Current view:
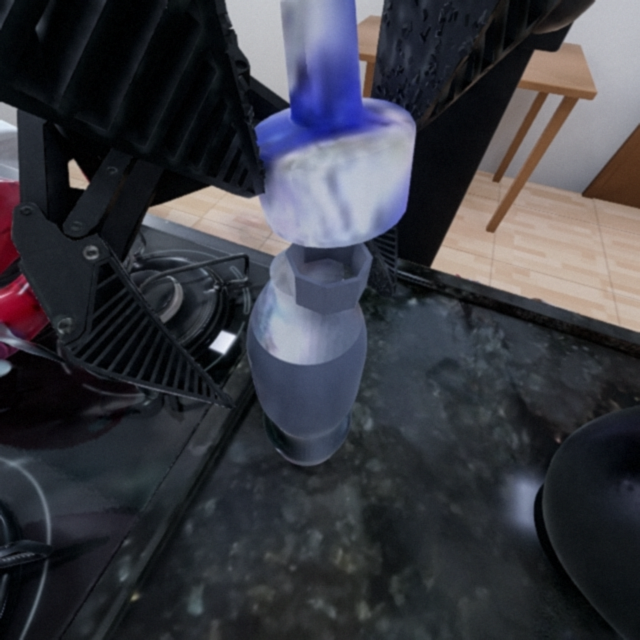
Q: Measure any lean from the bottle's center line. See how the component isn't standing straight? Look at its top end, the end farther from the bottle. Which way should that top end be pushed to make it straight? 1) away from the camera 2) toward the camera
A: 2

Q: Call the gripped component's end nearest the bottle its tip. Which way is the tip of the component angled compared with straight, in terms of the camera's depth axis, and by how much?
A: Toward the camera, 4°

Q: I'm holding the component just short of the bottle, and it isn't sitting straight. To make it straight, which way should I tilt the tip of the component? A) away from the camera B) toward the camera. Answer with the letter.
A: A

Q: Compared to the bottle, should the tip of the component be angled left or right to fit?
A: Left.

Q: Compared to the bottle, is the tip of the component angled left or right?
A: Right.

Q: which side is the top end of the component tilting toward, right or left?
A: left

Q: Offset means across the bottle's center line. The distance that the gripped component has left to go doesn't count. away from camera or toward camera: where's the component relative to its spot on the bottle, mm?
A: toward camera, 7 mm

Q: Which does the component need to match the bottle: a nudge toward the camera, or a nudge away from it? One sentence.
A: It needs a nudge away from the camera.
